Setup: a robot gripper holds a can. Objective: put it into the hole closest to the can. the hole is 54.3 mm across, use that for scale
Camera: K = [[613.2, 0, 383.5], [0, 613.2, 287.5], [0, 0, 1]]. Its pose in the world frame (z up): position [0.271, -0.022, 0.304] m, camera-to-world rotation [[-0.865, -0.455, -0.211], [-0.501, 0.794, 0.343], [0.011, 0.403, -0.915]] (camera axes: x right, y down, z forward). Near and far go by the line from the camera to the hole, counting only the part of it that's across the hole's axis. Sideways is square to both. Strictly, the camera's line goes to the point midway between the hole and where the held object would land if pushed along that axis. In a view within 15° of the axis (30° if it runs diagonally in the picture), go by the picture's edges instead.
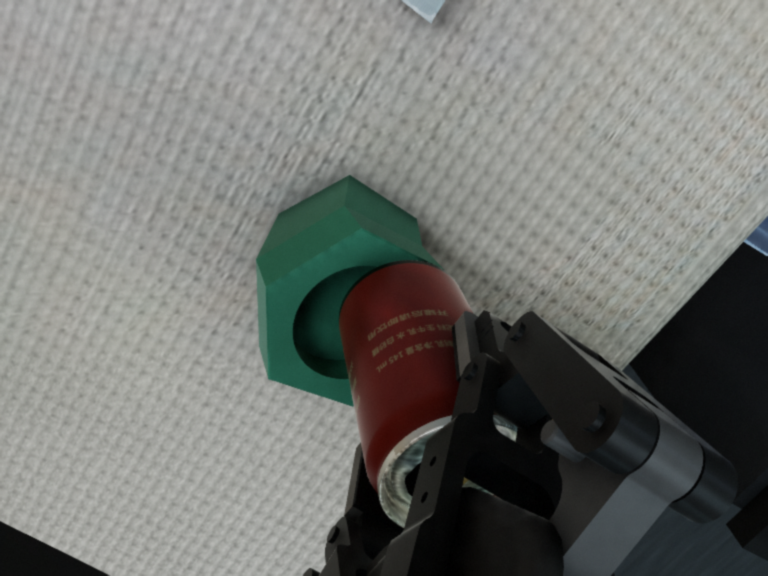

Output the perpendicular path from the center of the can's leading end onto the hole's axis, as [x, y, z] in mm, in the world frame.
[11.5, 12.9, 4.9]
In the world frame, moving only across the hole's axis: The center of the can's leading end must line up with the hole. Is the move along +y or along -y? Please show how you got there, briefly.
Move right ≈ -17.6 mm, along [-0.50, -0.84, -0.24]
Move farther from the camera ≈ -3.4 mm, along [-0.81, 0.54, -0.21]
y: -17.6 × -0.84 + -3.4 × 0.54 = 12.9 mm
Answer: +y
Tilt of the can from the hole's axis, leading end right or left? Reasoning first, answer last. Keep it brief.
Leading end at [401, 315]
50 mm back along its center line: [430, 395]
If it were straight, that would be at [451, 386]
The difference has a component of 23.3 px left
At about 2.91 px/mm, that's 23.3 / 2.91 = 8.0 mm
Its back end leans asin(8.0 / 50) = 9° that way, so its leading end points right
Answer: right
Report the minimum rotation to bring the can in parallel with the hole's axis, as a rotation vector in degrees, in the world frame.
[7, -6, 2]
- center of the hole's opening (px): [357, 324]
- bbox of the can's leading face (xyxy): [338, 259, 463, 365]
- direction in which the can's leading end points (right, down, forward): [-0.17, -0.52, 0.84]
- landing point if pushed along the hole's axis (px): [396, 307]
